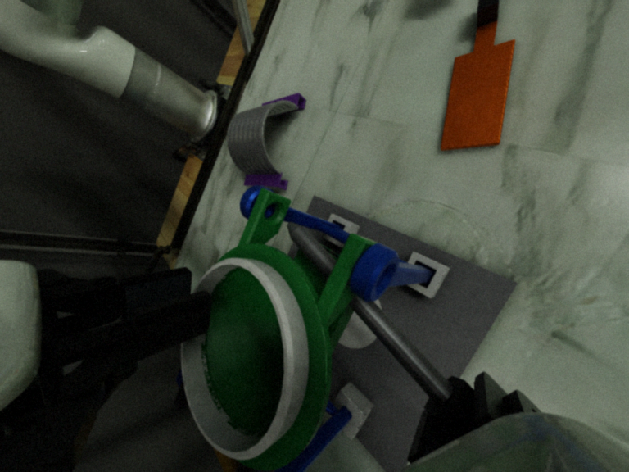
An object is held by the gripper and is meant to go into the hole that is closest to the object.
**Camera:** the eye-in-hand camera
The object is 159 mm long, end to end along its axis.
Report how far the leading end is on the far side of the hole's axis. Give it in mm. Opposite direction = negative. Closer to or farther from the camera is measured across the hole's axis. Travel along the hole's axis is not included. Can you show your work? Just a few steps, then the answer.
Leading end at x=289, y=223, hole at x=274, y=213
Gap along the axis ≈ 12.1 mm
Pushed straight in, it lands at x=278, y=217
Its miss has a component of 5.8 px further from the camera
Scale that way ≈ 1.04 px/mm
Offset = 5.8 / 1.04 = 5.6 mm
=> 5.6

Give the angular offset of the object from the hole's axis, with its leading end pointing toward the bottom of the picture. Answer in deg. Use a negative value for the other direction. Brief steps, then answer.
Leading end at x=289, y=223
50 mm back along its center line: x=338, y=277
If it were straight, that would be at x=345, y=257
The difference has a component of 22.4 px toward the bottom of the picture
At about 1.71 px/mm, that's 22.4 / 1.71 = 13.1 mm
Its tail end leans asin(13.1 / 50) = 15° that way, so its leading end points toward the top of the picture
=> -15

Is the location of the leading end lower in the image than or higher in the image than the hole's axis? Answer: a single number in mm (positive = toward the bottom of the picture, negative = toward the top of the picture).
0.9

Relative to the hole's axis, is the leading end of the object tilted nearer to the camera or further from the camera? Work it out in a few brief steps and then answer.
If it were straight, the object would be seen about 47° from end-on
It's seen about 61° from end-on
Its tail end leans 61 - 47 = 14° further from the camera, so its leading end points nearer to the camera
=> Nearer

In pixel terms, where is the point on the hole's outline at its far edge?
x=281, y=217

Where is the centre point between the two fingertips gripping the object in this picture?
x=480, y=422

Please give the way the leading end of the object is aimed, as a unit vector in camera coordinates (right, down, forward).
[-0.64, -0.68, 0.37]

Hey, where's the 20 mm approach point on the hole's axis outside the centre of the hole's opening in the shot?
x=292, y=224

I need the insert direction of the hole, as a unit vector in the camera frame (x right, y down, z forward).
[-0.70, -0.41, 0.59]
